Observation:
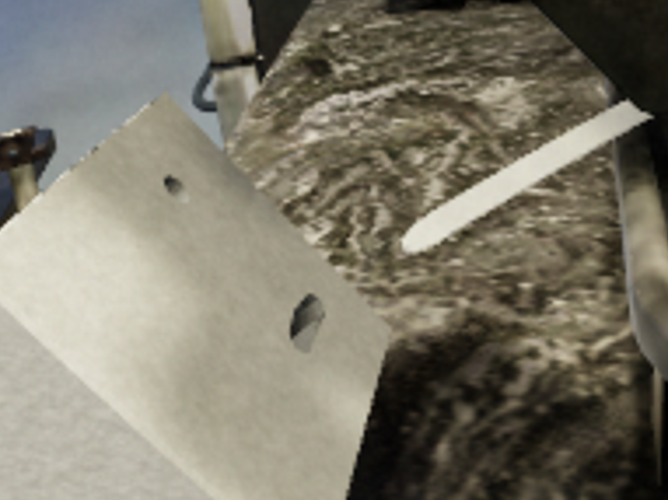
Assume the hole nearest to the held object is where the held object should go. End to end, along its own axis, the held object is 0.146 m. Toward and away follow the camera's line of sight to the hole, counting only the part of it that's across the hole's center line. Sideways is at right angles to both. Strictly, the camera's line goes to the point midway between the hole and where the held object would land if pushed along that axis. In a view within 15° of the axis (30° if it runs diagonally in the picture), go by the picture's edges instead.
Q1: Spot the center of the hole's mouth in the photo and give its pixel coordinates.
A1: x=306, y=320
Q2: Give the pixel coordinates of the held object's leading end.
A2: x=404, y=245
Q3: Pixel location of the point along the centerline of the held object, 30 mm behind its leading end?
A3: x=596, y=129
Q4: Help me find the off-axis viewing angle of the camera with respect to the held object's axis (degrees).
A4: 78 degrees
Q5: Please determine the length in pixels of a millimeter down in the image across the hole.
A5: 6.9
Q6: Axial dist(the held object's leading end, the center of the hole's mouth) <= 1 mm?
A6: No
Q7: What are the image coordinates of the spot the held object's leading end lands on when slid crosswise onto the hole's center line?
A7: x=405, y=244
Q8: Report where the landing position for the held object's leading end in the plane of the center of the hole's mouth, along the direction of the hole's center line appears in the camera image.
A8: x=305, y=321
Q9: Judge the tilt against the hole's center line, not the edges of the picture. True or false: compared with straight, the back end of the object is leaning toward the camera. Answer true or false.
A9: false
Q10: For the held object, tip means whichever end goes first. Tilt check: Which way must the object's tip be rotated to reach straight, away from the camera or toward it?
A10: The tip must be rotated 9° away from the camera.
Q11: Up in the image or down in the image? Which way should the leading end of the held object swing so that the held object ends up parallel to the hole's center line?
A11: Down
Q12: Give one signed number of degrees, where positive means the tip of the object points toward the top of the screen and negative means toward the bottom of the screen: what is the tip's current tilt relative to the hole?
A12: 4
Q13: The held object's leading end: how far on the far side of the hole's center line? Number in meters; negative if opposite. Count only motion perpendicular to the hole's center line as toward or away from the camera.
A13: -0.0004
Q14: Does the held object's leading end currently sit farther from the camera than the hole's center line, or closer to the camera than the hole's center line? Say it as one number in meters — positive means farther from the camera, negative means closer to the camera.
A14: -0.0004
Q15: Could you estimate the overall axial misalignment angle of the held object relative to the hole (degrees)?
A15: 10 degrees
